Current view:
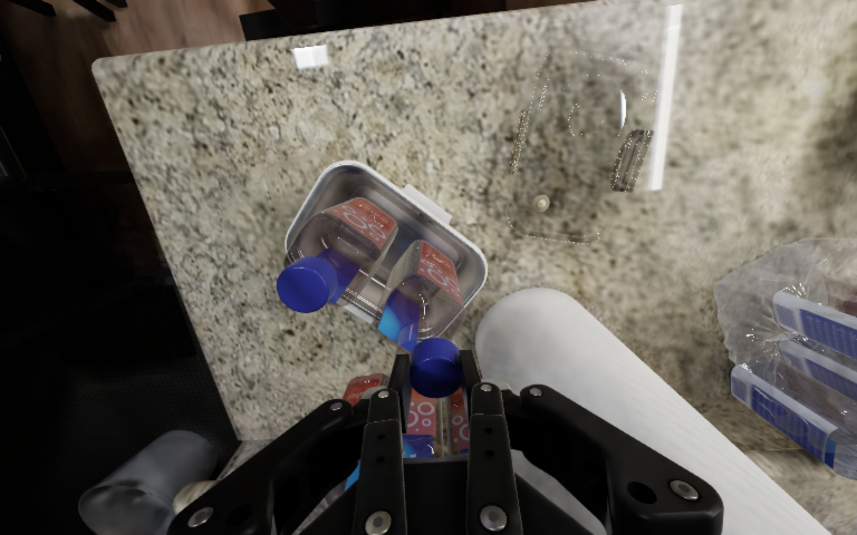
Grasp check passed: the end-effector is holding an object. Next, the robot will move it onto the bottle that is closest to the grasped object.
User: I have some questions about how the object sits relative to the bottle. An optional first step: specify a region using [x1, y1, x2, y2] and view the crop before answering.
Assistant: [350, 260, 490, 400]
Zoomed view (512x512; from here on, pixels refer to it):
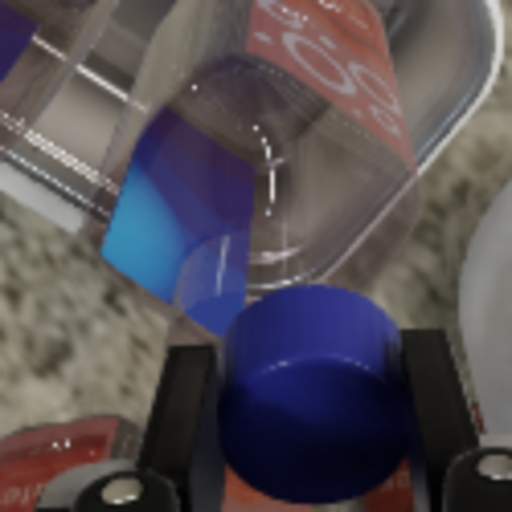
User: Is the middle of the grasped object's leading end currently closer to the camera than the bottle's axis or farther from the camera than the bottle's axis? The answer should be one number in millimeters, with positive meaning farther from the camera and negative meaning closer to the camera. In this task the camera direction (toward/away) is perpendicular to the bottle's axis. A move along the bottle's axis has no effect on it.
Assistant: -3.9
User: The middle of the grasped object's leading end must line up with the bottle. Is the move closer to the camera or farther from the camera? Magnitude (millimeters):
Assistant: Farther, 3.9 mm
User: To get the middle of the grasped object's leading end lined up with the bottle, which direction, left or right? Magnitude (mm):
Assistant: Left, 12.4 mm
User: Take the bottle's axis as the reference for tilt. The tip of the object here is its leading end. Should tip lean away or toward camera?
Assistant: away
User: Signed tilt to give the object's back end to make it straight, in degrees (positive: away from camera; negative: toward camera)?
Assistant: -4°
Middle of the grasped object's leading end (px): [312, 362]
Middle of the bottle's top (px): [238, 357]
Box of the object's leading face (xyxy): [218, 284, 406, 434]
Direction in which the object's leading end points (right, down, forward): [0.00, -0.38, 0.92]
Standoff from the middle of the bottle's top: 5.9 mm
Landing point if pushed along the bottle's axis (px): [311, 340]
